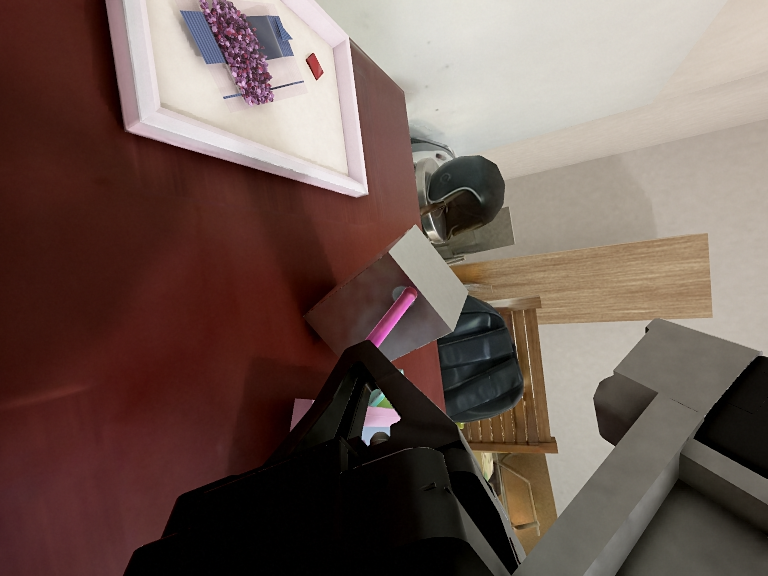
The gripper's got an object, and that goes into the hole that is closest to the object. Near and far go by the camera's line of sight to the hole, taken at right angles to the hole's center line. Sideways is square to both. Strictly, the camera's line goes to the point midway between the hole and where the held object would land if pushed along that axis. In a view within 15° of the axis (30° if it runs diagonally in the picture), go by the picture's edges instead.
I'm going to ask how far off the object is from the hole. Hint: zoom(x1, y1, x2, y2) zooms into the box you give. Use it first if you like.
zoom(360, 250, 460, 350)
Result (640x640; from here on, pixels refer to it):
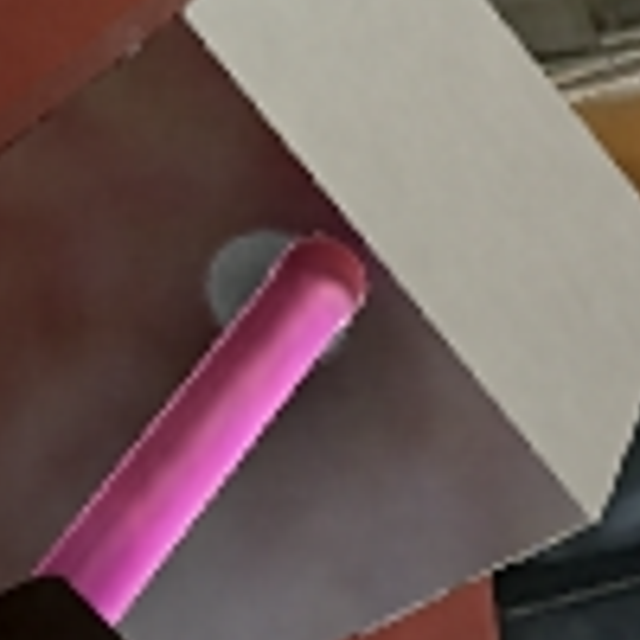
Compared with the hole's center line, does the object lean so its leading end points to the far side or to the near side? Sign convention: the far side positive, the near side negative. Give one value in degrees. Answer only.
-22
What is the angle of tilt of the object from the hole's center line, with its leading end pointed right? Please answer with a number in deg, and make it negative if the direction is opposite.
3
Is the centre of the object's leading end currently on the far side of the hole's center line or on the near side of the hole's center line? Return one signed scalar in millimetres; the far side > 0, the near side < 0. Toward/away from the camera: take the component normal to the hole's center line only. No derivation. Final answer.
-7.5
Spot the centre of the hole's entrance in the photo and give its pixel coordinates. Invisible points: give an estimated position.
(277, 299)
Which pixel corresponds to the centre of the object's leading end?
(334, 262)
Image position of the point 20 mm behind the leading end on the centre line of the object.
(206, 427)
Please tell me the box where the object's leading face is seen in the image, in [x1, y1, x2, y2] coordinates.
[295, 227, 374, 296]
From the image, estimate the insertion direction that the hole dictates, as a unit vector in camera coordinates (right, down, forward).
[0.38, -0.46, 0.80]
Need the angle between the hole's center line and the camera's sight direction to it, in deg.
36
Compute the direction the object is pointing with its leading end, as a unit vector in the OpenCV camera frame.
[0.55, -0.65, 0.52]
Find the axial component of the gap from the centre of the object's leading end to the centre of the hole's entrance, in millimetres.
1.3
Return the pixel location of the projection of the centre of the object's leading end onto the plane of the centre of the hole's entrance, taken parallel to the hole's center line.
(339, 255)
